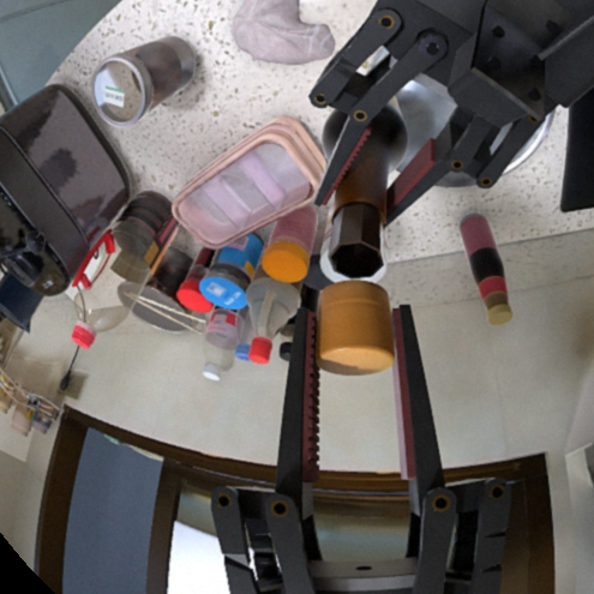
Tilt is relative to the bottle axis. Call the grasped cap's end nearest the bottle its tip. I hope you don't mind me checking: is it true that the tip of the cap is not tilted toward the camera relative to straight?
No
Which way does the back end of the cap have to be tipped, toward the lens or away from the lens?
Toward the lens
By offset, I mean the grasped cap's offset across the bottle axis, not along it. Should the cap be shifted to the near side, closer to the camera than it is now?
Yes
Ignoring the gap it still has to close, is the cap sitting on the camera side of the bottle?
No
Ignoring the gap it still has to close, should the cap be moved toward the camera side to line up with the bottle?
Yes
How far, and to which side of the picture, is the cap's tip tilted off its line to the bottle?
5° to the left
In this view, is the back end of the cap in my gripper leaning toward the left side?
No
